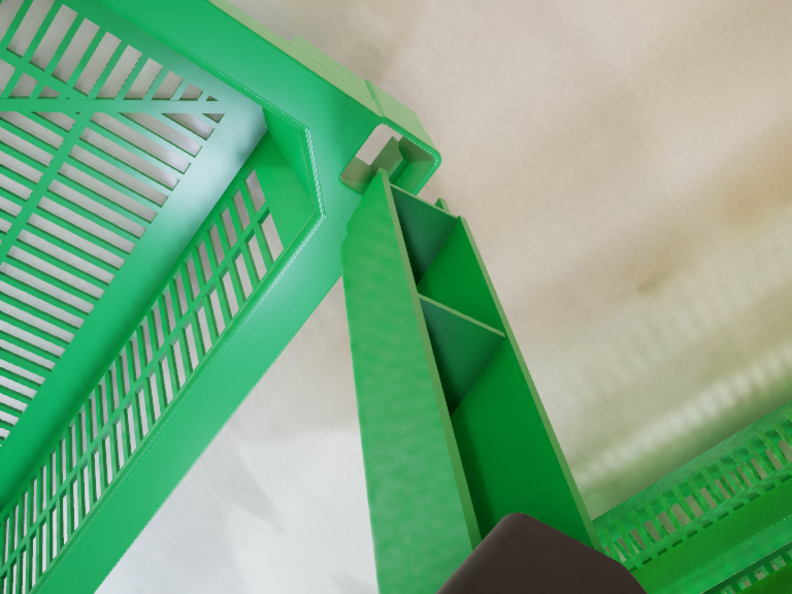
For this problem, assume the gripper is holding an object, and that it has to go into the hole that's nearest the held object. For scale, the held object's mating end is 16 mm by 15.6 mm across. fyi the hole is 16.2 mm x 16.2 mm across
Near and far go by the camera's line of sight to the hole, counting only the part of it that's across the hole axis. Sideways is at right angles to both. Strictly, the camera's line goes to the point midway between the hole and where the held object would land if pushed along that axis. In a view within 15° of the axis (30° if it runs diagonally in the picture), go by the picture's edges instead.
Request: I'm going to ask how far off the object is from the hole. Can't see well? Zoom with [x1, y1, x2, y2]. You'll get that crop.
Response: [230, 50, 530, 350]
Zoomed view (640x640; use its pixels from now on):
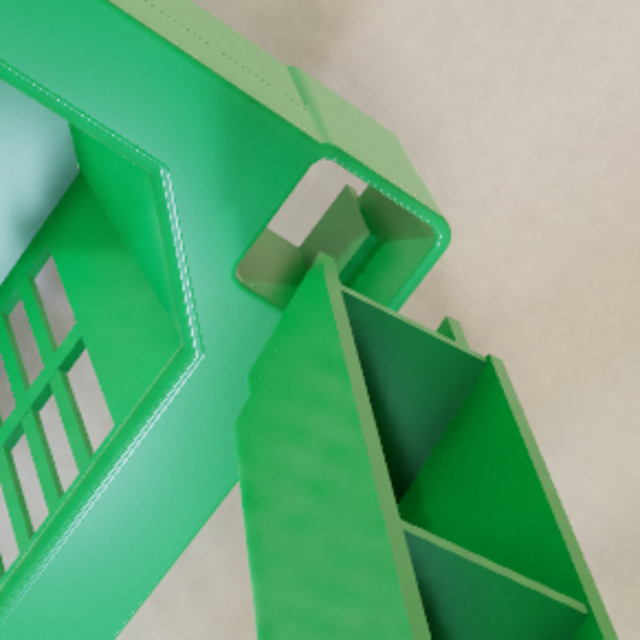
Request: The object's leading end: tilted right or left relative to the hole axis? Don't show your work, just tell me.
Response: right
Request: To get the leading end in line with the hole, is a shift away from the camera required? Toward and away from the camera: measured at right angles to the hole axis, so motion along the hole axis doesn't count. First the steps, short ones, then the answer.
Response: Leading end at (350, 352), hole at (336, 256)
Gap along the axis ≈ 16.8 mm
Pushed straight in, it lands at (322, 282)
Its miss has a component of 18.6 px away from the camera
Scale that way ≈ 8.75 px/mm
Offset = 18.6 / 8.75 = 2.1 mm
Final answer: no
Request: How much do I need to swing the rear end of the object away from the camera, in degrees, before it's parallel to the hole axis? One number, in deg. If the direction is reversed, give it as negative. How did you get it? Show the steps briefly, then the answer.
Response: If it were straight, the object would be seen about 28° from end-on
It's seen about 24° from end-on
Its rear end leans 28 - 24 = 4° towards the camera, so its leading end points away from the camera
Final answer: 4
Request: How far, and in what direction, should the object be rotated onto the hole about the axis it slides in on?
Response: 7 degrees clockwise
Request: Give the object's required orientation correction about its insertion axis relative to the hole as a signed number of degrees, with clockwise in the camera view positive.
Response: 7°
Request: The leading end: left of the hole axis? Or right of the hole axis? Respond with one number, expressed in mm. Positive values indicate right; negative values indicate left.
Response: -2.4
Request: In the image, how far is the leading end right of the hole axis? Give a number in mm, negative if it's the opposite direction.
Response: -2.4
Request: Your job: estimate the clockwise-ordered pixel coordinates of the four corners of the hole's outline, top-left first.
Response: (321, 153), (443, 235), (351, 353), (229, 277)
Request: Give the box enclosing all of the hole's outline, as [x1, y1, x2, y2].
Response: [229, 153, 443, 353]
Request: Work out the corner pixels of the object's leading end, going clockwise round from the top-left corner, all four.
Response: (319, 249), (458, 320), (378, 449), (241, 383)
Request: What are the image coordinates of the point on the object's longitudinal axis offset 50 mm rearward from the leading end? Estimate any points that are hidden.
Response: (416, 615)
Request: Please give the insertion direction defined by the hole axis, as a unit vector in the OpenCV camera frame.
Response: [-0.17, -0.51, 0.84]
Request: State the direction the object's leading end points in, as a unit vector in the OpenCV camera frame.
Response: [-0.10, -0.47, 0.87]
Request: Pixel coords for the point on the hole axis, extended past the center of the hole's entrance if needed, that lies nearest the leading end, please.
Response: (365, 324)
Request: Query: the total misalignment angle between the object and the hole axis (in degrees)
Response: 5°
